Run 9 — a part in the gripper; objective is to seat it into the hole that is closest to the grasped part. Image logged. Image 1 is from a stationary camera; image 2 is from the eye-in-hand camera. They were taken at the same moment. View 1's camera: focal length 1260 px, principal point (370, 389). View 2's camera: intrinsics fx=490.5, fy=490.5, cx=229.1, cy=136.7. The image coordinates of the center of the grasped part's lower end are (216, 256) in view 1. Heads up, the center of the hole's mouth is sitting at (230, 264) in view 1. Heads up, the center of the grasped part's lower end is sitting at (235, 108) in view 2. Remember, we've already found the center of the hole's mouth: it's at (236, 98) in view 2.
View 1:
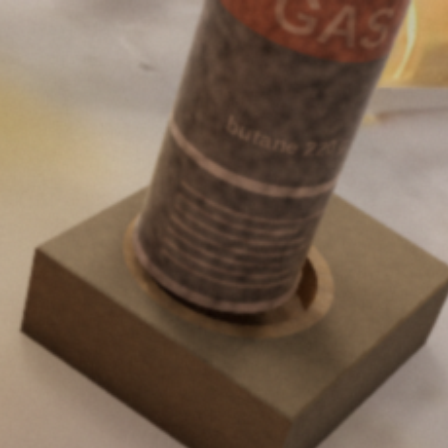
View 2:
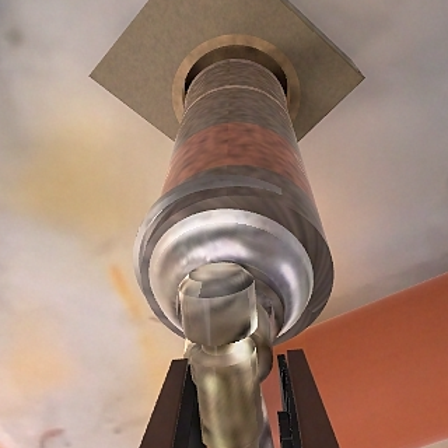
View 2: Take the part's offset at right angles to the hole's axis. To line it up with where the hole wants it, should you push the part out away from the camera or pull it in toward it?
Pull in
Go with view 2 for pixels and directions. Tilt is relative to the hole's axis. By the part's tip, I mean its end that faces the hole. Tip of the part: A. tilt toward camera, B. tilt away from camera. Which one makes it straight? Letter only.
A
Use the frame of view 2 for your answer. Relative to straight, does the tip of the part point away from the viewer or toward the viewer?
away
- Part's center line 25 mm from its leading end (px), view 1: (234, 205)
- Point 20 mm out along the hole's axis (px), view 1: (243, 223)
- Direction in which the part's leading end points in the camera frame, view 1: [-0.35, 0.70, 0.63]
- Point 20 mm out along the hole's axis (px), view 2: (236, 109)
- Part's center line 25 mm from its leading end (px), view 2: (235, 122)
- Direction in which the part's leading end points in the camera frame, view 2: [0.01, -0.39, 0.92]
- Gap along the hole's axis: 2 mm
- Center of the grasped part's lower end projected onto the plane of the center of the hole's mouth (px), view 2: (235, 106)
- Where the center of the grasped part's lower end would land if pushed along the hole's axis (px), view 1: (215, 261)
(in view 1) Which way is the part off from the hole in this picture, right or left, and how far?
Left, 6 mm
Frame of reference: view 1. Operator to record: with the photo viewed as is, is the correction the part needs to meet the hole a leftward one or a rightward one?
Rightward
